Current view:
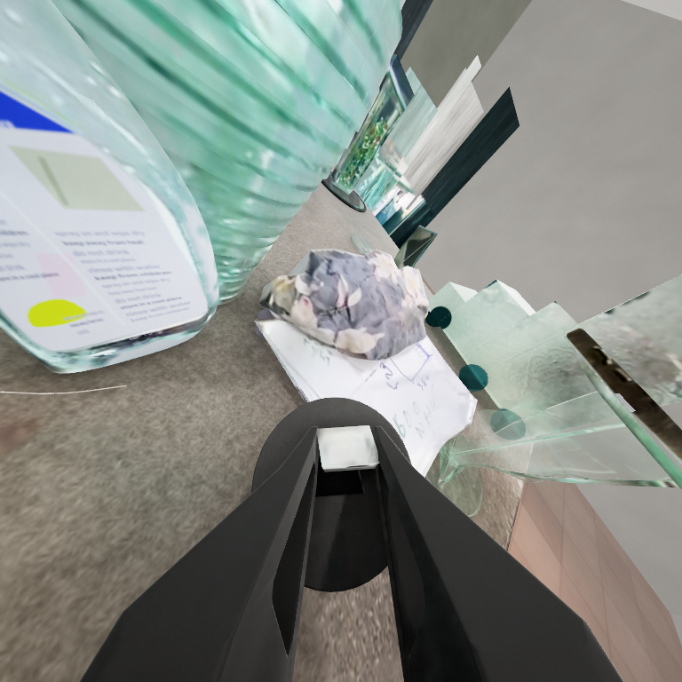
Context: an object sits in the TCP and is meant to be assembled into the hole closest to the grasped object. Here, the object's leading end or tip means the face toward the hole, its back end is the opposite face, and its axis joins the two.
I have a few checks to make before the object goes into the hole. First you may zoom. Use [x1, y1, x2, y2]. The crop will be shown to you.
[280, 380, 420, 520]
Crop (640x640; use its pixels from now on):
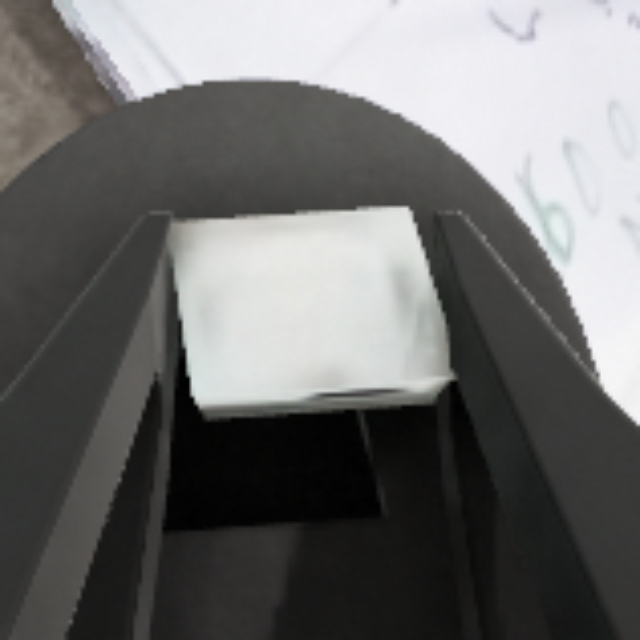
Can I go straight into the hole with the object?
Not yet. Shift the object 7.0 mm left and 9.0 mm down in the image. Then guide it straight in.
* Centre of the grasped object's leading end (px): [306, 331]
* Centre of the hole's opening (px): [241, 427]
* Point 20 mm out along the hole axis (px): [226, 404]
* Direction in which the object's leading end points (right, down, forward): [0.01, 0.60, 0.80]
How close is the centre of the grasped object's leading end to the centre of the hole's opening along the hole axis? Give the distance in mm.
Hard to tell when looking along the axis: about 0 to 11 mm. A look from the side would settle it.
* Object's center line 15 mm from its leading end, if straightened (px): [304, 303]
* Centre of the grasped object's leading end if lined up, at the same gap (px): [241, 426]
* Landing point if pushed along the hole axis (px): [307, 332]
